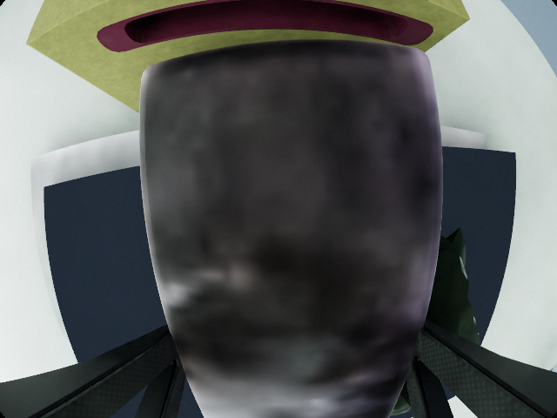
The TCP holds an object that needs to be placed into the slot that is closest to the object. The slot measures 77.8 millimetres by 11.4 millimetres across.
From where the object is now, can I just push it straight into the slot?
No. Swing the object's rear end 4° towards the camera, pivoting on its leading end. Roll it 9° clockwise, as seen from its rear end. Shift the object 2.1 mm left and 1.8 mm towards the camera. Then guide it straight in.
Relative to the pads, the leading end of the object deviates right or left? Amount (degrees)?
0°
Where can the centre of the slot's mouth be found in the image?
(270,13)
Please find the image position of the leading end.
(281,44)
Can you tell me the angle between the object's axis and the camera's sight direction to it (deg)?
59°
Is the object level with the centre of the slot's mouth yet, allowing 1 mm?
no
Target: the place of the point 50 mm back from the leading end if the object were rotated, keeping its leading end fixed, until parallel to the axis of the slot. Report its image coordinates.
(295,251)
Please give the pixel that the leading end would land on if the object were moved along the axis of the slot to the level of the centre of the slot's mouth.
(279,17)
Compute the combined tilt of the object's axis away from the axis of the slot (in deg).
4°
